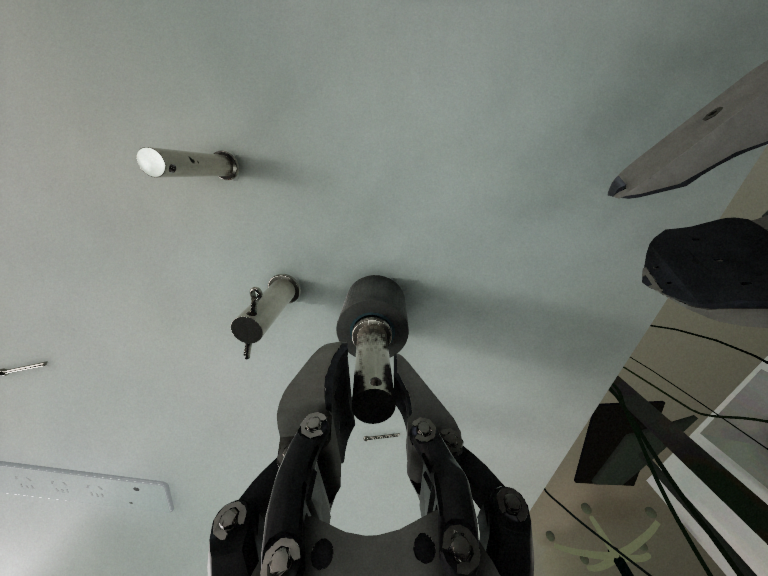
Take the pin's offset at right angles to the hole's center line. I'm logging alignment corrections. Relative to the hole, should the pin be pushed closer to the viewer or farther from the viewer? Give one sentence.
It should be pushed farther from the viewer.
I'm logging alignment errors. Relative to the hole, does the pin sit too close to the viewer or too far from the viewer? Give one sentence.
It sits too close to the viewer.
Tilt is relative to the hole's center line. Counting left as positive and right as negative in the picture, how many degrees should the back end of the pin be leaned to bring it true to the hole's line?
4°
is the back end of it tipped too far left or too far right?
right
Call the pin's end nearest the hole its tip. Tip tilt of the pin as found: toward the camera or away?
As found, the tip is tilted 5° away from the camera.
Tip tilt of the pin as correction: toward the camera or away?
As correction, the tip should be tilted 5° toward the camera.
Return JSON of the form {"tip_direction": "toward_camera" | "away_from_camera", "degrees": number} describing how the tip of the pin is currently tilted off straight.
{"tip_direction": "away_from_camera", "degrees": 5}
